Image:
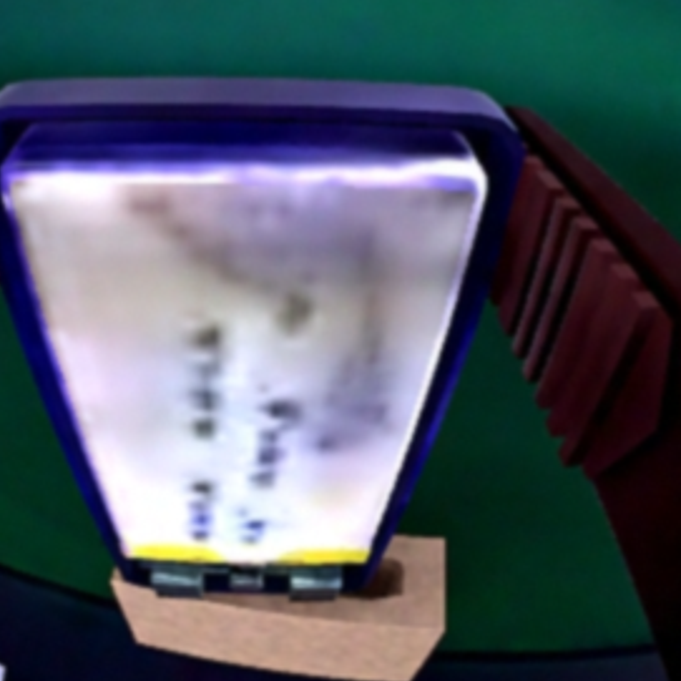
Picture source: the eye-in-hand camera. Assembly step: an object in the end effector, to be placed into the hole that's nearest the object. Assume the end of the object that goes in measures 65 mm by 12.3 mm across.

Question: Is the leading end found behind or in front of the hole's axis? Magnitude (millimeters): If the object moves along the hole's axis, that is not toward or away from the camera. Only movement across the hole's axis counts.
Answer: 6 mm in front
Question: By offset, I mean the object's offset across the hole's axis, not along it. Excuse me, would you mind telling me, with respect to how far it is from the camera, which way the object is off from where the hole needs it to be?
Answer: Too near the camera
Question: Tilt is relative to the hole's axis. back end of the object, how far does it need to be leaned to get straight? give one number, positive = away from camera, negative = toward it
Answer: +6°
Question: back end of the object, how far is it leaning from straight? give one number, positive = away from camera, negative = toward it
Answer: -6°
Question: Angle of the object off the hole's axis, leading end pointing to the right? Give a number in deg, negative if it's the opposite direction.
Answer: -1
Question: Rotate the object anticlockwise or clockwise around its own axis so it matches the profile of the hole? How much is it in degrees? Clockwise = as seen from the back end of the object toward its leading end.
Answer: 10° clockwise
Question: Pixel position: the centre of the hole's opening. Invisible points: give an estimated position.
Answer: (285, 568)
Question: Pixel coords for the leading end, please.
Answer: (246, 582)
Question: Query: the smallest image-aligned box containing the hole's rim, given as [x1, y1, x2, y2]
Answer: [165, 530, 403, 600]
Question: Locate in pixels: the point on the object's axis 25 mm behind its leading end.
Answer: (245, 548)
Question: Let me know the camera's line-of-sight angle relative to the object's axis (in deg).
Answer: 20
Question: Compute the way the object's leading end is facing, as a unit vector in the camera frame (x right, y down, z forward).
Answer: [-0.02, 0.81, 0.58]
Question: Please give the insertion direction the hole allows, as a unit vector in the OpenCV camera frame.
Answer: [-0.01, 0.87, 0.49]
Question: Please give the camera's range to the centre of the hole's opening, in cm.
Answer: 18.1 cm
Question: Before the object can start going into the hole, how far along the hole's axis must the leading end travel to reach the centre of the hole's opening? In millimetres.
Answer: 2 mm
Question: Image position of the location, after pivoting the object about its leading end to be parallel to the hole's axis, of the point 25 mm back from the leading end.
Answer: (244, 539)
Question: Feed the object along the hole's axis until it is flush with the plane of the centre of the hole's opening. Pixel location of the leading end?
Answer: (246, 586)
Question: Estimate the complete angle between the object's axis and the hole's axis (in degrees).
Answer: 6
